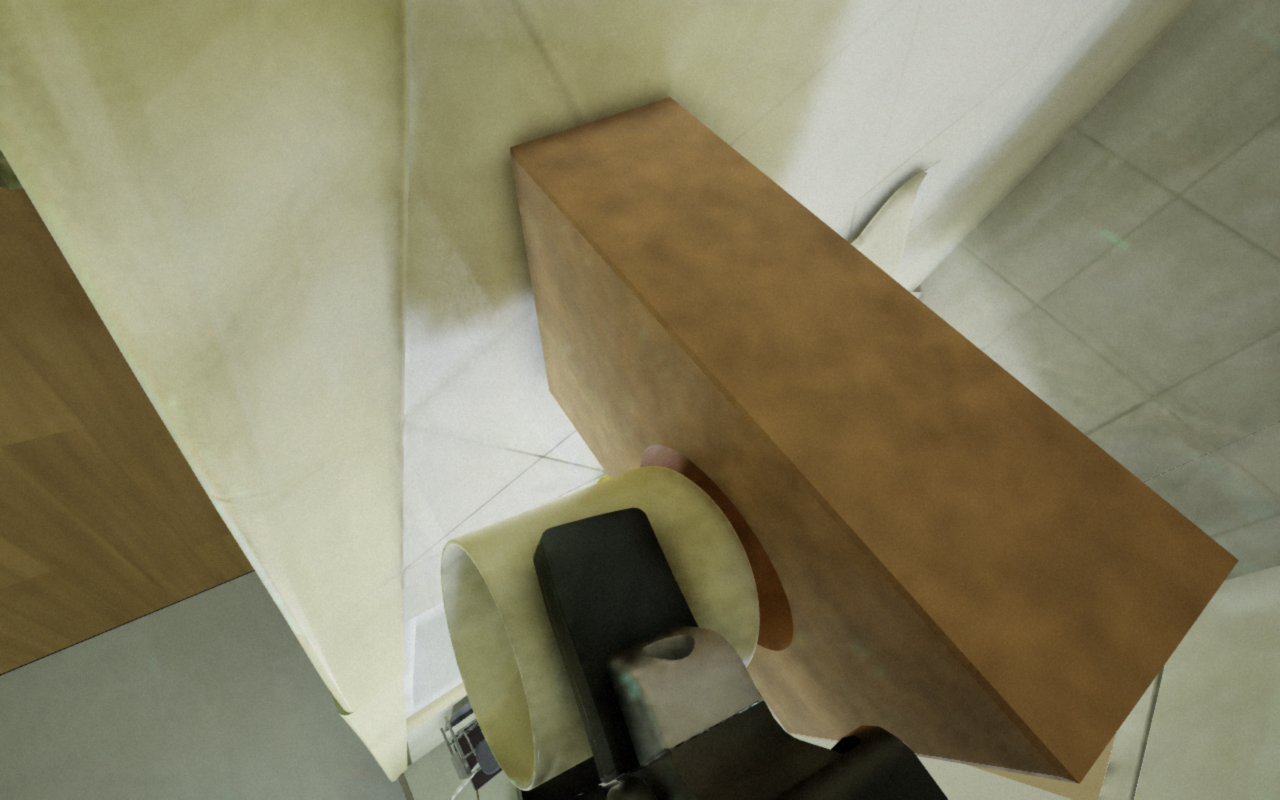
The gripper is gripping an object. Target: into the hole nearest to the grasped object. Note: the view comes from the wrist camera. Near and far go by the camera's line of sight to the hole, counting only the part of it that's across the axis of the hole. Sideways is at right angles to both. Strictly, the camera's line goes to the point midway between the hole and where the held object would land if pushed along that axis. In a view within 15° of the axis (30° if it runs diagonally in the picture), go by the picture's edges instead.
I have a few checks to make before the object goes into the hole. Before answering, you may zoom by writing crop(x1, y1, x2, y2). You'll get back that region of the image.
crop(390, 260, 930, 800)
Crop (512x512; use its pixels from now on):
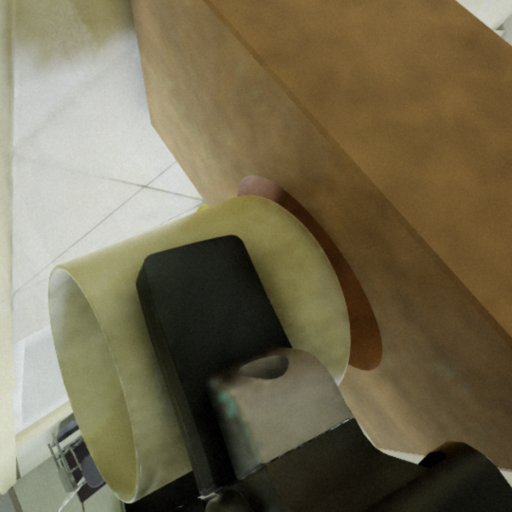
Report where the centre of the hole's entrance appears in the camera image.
x=298, y=270
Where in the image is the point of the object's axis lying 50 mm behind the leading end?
x=96, y=384
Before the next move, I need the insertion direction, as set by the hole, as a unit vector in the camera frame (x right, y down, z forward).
[0.82, -0.46, 0.34]
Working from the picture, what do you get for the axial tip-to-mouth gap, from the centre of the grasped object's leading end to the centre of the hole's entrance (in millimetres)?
11.0 mm
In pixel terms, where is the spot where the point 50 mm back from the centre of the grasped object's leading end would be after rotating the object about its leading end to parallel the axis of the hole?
x=104, y=413
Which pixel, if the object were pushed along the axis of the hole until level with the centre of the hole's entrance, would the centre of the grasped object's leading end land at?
x=300, y=272
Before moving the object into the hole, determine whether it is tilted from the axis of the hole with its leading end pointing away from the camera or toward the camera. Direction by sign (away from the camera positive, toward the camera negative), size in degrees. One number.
+20
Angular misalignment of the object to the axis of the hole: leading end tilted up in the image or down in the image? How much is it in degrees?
Down, 7°
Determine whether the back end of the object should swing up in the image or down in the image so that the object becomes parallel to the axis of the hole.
Down
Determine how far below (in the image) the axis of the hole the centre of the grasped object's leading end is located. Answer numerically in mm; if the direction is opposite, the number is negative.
+0.6
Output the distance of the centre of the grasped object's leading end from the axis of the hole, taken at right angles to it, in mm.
1.0 mm
